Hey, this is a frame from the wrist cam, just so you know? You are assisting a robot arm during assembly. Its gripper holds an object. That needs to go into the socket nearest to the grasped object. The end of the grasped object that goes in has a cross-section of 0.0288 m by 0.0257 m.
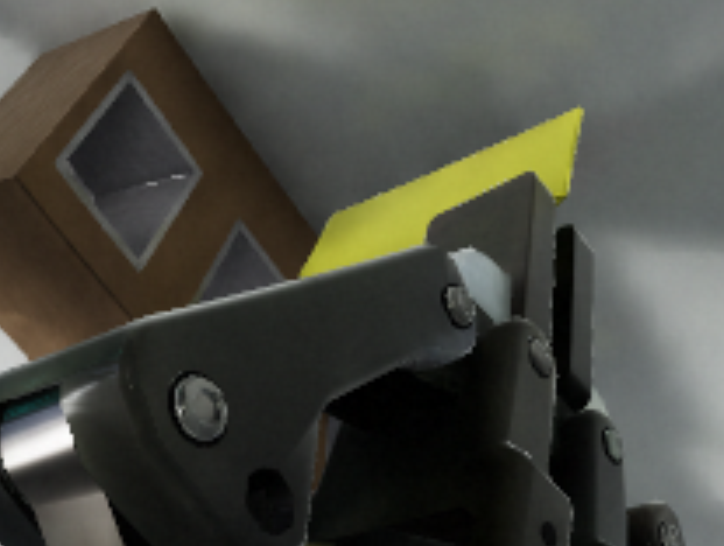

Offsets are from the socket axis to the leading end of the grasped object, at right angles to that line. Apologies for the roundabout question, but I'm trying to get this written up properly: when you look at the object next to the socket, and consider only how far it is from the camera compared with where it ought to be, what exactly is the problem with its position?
It's too close to the camera

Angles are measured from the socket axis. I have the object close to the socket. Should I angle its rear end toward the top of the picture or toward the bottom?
Bottom

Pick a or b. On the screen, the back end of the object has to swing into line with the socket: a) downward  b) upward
a

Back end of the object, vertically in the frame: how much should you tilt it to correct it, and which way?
6.5°, down

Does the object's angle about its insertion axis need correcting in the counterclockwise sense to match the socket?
Yes.

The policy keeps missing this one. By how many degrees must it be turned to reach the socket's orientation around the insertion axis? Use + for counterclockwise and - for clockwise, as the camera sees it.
5.9°
